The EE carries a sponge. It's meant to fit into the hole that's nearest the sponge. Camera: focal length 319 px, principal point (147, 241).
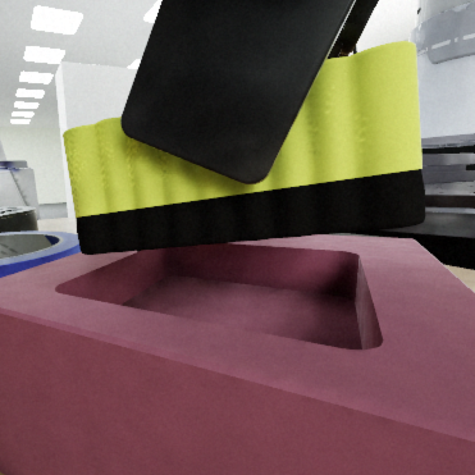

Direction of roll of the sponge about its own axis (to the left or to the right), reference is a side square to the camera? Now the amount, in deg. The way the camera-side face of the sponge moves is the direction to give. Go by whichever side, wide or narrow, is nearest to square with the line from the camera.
left, 6°
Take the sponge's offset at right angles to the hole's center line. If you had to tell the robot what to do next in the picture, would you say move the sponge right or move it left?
I'd say move it left.
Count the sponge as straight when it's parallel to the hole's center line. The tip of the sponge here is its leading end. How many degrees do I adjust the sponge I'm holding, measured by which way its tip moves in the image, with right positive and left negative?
-7°
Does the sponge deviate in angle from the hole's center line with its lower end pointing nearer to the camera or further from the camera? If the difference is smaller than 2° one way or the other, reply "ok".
nearer
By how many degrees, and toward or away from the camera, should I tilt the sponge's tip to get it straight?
4 degrees, away from the camera.
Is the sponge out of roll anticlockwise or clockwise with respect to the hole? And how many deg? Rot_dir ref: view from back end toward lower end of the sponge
anticlockwise, 9°
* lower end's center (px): (236, 227)
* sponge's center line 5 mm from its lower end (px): (233, 204)
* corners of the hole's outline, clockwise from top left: (44, 290), (167, 239), (358, 251), (389, 357)
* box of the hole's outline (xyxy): [44, 239, 389, 357]
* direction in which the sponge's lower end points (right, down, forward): [0.14, 0.99, 0.10]
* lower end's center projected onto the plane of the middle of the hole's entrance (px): (235, 272)
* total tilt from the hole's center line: 8°
